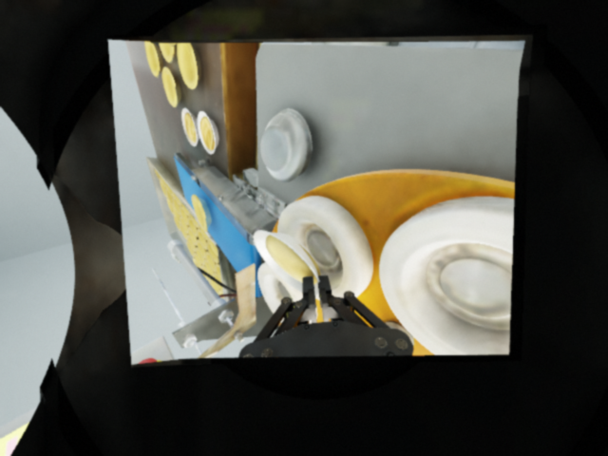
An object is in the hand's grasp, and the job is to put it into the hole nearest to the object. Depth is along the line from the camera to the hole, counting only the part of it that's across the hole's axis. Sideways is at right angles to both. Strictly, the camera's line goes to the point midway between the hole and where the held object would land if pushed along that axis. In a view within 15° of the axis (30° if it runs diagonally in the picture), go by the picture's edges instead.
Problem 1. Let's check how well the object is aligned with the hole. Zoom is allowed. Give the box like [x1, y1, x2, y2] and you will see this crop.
[250, 140, 420, 310]
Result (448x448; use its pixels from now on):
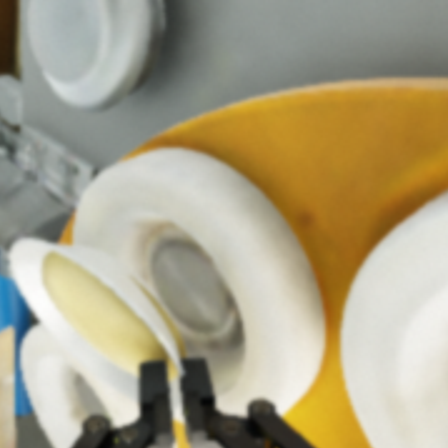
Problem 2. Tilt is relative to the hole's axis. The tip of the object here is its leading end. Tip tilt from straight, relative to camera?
8° toward the camera.
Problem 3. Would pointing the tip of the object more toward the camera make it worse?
Yes
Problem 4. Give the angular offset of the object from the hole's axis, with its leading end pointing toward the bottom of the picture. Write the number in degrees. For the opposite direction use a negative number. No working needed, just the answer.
-17
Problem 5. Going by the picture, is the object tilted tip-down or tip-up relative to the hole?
tip-up
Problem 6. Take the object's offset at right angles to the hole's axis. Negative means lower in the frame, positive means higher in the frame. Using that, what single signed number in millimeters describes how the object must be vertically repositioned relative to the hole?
-10 mm
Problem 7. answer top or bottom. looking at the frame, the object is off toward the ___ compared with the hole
top
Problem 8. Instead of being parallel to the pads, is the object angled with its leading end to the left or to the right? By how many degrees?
right, 42°
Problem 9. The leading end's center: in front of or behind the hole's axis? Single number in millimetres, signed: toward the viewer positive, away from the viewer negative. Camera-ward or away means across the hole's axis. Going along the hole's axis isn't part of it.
-1
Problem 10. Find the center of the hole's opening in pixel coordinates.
[164, 307]
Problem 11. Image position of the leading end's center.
[120, 299]
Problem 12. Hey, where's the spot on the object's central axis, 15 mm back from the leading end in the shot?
[91, 331]
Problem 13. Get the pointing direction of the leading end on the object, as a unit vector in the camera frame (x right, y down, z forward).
[0.61, -0.62, 0.49]
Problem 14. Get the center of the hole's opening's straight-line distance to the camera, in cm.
20.2 cm
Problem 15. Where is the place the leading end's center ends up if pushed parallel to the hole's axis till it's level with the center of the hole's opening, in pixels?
[150, 284]
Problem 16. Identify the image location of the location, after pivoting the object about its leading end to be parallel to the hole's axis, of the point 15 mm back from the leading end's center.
[86, 318]
